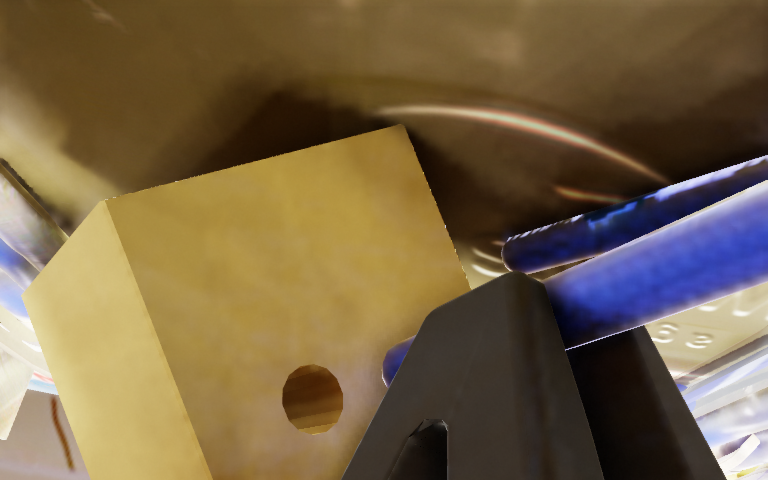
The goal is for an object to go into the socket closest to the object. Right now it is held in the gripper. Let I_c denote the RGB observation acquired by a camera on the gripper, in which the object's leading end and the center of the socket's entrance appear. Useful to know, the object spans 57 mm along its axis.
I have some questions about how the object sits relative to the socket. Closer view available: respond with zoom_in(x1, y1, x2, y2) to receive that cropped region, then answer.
zoom_in(210, 150, 540, 480)
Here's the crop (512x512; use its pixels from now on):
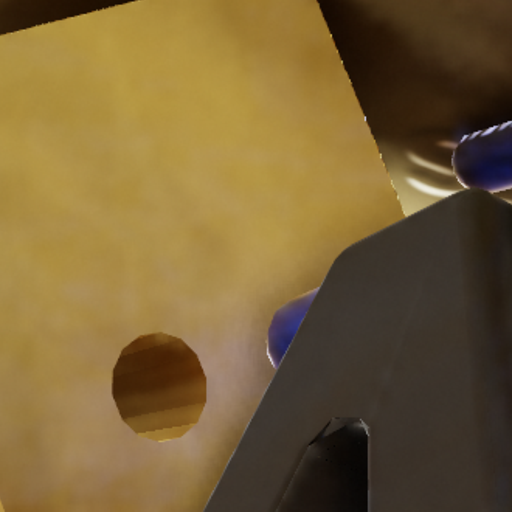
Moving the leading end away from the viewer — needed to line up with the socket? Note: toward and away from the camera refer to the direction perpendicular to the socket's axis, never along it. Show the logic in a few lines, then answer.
Leading end at [292, 348], socket at [160, 386]
Gap along the axis ≈ 3.8 mm
Pushed straight in, it lands at [266, 354]
Its miss has a component of 110.5 px away from the viewer
Scale that way ≈ 11.12 px/mm
Offset = 110.5 / 11.12 = 9.9 mm
So: no
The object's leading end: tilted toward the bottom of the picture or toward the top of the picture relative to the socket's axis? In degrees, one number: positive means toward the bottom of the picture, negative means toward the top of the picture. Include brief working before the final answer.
Leading end at [292, 348]
10 mm back along its center line: [368, 318]
If it were straight, that would be at [368, 329]
The difference has a component of 10.9 px toward the top of the picture
At about 14.16 px/mm, that's 10.9 / 14.16 = 0.8 mm
Its back end leans asin(0.8 / 10) = 5° that way, so its leading end points toward the bottom of the picture
So: 5
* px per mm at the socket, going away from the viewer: 11.8
